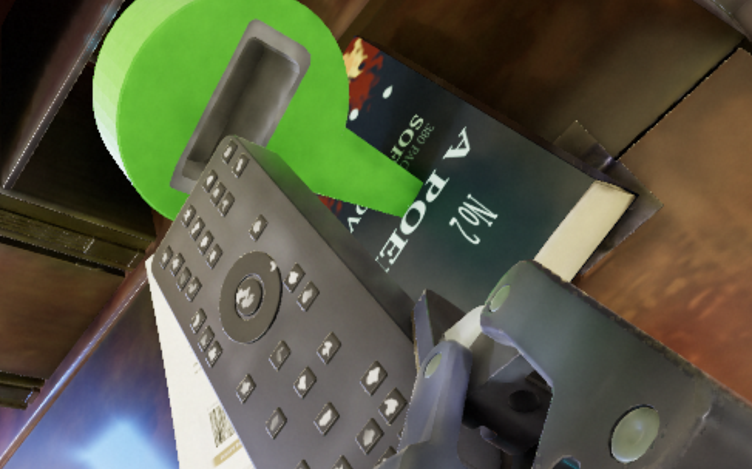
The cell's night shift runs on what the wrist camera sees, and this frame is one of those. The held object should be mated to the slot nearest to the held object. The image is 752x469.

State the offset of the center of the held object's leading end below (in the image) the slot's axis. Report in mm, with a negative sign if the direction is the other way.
+16.9
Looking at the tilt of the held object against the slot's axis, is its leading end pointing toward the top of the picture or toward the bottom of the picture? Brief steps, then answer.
Leading end at (211, 207)
50 mm back along its center line: (273, 295)
If it were straight, that would be at (272, 277)
The difference has a component of 19.8 px toward the bottom of the picture
At about 2.8 px/mm, that's 19.8 / 2.8 = 7.1 mm
Its back end leans asin(7.1 / 50) = 8° that way, so its leading end points toward the top of the picture
Final answer: up
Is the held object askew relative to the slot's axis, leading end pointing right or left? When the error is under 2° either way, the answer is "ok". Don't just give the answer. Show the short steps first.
Leading end at (211, 207)
50 mm back along its center line: (273, 295)
If it were straight, that would be at (272, 277)
The difference has a component of 1.6 px right
At about 3.15 px/mm, that's 1.6 / 3.15 = 0.5 mm
Its back end leans asin(0.5 / 50) = 1° that way, so its leading end points left
Final answer: ok
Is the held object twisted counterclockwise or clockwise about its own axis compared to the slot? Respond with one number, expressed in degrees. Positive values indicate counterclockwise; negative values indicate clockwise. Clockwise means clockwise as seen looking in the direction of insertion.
+1
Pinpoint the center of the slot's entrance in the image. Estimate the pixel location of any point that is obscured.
(241, 119)
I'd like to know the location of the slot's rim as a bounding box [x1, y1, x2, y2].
[178, 34, 303, 195]
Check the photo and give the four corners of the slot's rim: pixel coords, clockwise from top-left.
(250, 34), (303, 64), (233, 195), (178, 174)
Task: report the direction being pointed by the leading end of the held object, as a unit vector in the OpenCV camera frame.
[-0.45, -0.55, 0.70]
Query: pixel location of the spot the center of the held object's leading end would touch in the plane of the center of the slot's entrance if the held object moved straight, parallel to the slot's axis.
(179, 171)
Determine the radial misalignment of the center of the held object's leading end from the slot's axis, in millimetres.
31.7
